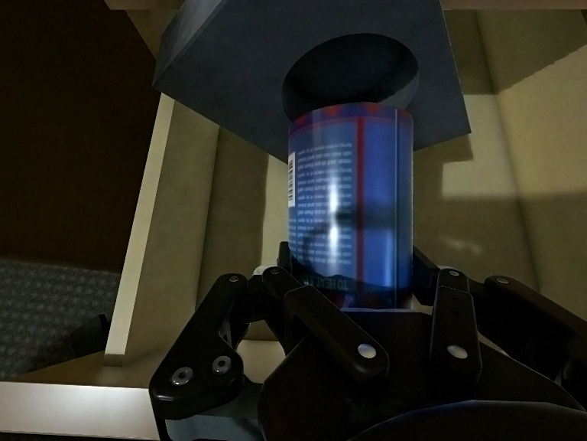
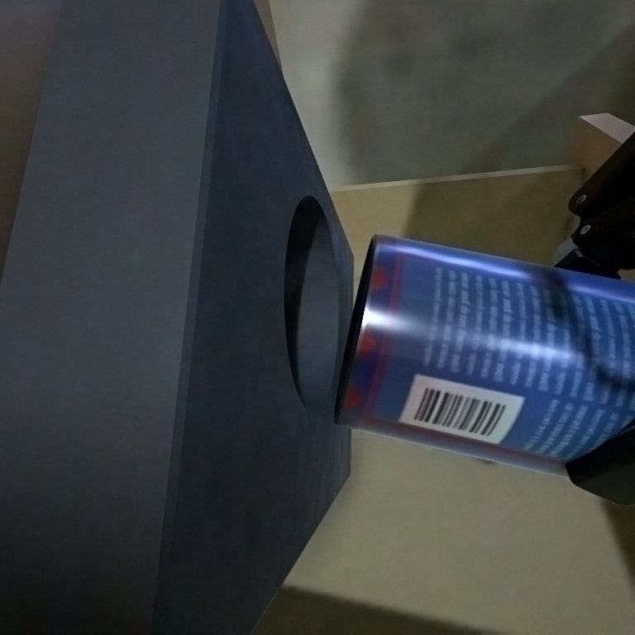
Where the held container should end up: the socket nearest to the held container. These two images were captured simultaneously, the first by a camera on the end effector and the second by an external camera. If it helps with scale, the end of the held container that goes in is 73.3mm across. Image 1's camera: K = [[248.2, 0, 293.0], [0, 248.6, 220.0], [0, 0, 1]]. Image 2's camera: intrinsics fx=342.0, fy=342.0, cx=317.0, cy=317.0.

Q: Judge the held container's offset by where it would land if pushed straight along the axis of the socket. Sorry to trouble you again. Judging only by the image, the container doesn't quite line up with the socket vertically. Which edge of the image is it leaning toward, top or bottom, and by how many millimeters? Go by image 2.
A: Bottom, 9 mm

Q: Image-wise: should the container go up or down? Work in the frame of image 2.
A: Up

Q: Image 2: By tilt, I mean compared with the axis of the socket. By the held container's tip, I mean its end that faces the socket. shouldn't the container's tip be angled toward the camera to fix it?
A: no

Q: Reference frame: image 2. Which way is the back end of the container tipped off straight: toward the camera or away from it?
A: The back end is tipped away from the camera.

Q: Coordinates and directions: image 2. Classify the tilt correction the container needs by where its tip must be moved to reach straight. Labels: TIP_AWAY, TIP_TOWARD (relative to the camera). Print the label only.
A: TIP_AWAY

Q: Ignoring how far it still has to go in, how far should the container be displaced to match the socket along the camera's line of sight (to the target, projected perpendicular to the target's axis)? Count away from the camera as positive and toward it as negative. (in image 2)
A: -11 mm

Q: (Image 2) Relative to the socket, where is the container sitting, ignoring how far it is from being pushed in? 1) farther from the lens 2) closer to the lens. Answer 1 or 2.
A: 1

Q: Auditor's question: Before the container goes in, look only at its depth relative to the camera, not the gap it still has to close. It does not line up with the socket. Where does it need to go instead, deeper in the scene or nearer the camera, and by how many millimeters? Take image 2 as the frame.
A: Nearer the camera, 11 mm

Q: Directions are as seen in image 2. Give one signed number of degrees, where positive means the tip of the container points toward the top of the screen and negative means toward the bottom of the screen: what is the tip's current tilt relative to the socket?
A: 13

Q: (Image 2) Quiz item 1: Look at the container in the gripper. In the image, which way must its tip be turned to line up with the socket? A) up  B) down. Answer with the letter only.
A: B

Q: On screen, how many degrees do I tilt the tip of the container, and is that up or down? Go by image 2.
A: 13°, down
